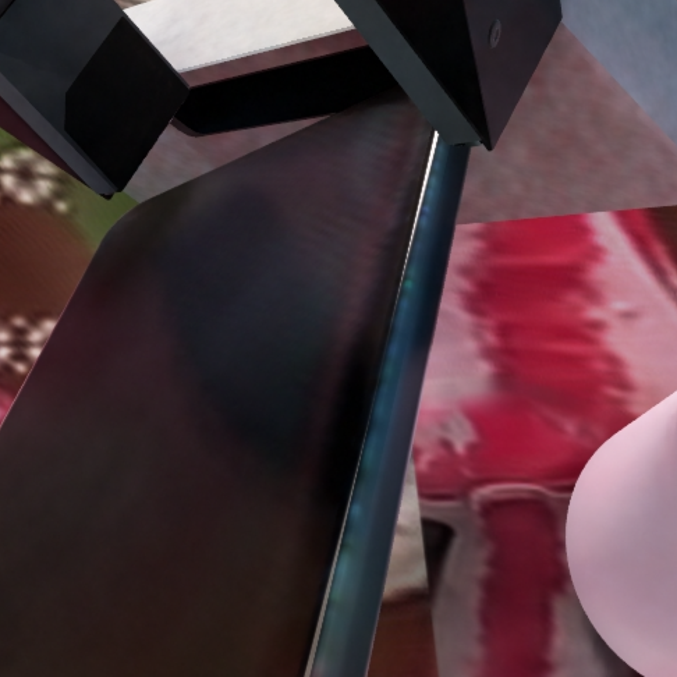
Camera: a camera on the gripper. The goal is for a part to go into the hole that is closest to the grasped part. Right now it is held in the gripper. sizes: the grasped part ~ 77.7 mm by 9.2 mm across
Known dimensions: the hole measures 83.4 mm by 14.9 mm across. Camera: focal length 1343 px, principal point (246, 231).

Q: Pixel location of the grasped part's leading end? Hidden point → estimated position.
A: (286, 154)
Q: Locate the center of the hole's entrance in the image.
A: (312, 89)
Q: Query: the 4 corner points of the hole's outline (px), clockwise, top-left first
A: (150, 98), (461, 25), (514, 78), (201, 137)
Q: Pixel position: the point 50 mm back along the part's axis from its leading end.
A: (217, 329)
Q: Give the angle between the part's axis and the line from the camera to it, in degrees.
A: 35 degrees
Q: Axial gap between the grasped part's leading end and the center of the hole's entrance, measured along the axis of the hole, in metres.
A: 0.0147 m
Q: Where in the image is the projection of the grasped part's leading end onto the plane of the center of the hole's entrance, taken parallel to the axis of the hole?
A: (313, 88)
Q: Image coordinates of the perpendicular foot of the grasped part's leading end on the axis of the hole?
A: (286, 155)
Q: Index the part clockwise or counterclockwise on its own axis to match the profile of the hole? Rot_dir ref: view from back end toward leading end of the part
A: counterclockwise
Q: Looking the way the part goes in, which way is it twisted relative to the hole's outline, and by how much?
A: Clockwise, 3°
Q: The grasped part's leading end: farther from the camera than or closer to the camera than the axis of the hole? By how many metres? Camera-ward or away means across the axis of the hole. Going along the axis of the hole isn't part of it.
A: closer, 0.0003 m
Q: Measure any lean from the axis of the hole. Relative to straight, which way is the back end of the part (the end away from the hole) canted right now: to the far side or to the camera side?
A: Camera side
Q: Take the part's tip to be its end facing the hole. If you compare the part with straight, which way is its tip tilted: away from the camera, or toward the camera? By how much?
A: Away from the camera, 29 degrees
